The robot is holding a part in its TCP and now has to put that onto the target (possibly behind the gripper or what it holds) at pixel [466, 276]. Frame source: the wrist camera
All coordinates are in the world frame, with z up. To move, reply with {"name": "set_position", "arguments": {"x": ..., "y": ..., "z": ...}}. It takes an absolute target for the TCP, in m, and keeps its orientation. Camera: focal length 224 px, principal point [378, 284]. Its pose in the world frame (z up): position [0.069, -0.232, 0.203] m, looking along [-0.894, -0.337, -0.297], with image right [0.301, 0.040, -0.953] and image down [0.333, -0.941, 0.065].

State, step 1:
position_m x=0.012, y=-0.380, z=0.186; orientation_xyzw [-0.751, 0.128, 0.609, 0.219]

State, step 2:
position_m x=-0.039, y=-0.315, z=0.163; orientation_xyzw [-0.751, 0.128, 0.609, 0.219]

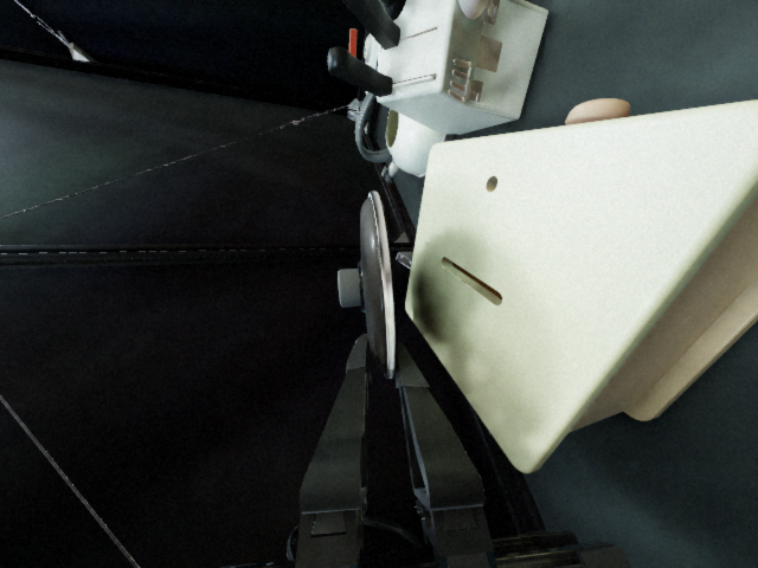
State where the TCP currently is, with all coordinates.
x=-0.039, y=-0.315, z=0.163
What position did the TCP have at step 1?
x=0.012, y=-0.380, z=0.186
